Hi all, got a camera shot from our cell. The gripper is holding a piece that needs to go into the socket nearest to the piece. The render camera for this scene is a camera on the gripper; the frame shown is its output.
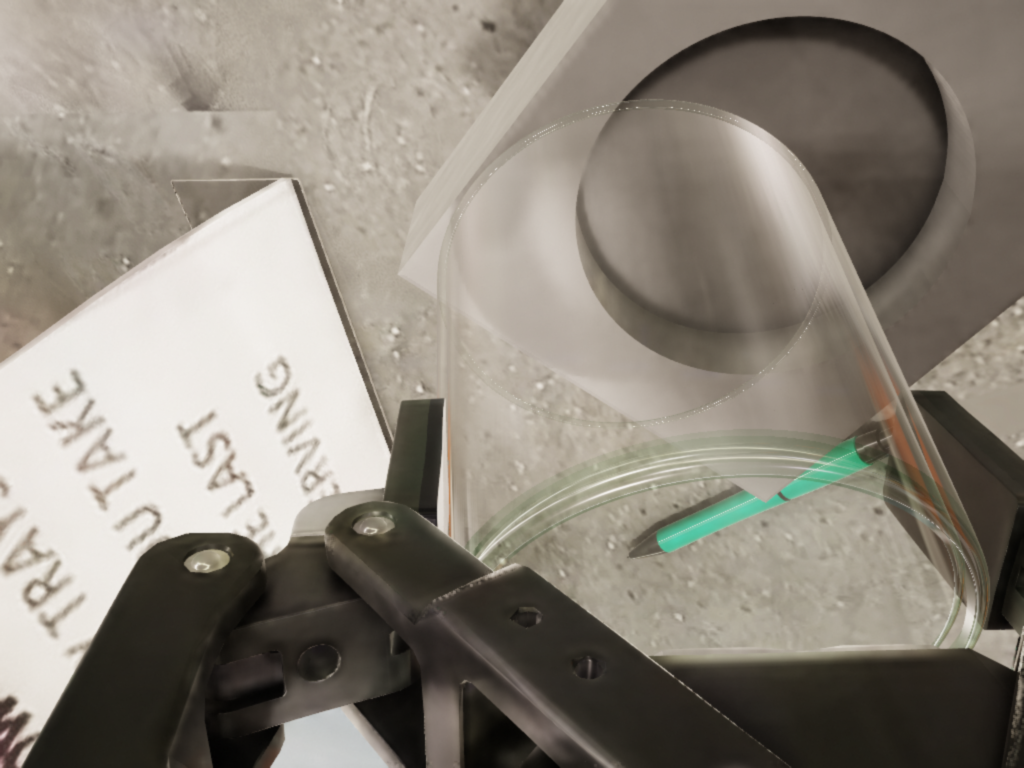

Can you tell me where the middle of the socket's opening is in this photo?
(771, 216)
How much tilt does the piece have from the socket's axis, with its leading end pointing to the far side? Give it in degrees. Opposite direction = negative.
-4.9
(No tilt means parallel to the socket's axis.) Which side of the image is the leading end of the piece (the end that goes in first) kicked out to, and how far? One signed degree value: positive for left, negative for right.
2.0°
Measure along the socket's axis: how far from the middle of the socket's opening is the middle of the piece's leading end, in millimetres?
17 mm
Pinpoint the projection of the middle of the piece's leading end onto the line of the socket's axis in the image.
(786, 255)
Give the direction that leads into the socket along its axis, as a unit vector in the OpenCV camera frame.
[0.03, -0.60, 0.80]
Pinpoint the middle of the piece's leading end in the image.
(632, 281)
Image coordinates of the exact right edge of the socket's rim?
(976, 159)
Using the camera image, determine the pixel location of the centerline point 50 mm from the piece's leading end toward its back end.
(667, 450)
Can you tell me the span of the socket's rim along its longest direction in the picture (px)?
412 px
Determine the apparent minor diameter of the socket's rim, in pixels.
343 px
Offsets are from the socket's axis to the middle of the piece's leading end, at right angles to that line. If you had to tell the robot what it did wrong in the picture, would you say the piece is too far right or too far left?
I'd say it's too far left.
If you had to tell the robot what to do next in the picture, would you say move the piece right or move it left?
I'd say move it right.
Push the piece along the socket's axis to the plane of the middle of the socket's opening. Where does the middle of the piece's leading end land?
(627, 241)
